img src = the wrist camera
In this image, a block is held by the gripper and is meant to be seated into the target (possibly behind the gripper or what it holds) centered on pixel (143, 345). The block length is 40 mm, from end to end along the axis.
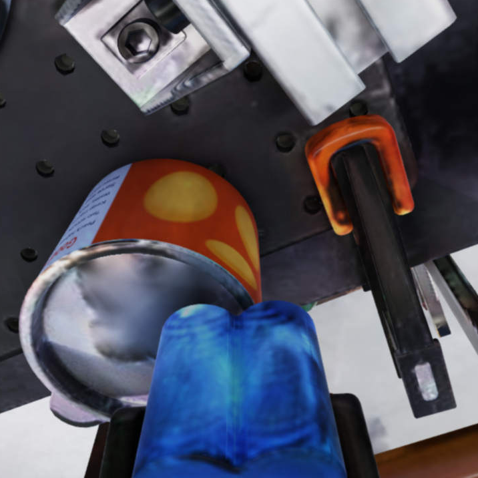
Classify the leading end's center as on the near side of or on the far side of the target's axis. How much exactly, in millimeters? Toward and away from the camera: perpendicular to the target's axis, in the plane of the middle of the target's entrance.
6.6 mm to the near side
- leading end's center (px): [240, 361]
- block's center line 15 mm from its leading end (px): [241, 409]
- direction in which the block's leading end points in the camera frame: [-0.03, -0.46, 0.89]
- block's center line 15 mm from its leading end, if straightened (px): [241, 410]
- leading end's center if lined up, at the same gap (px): [137, 372]
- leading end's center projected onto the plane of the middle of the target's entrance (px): [240, 334]
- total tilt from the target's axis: 1°
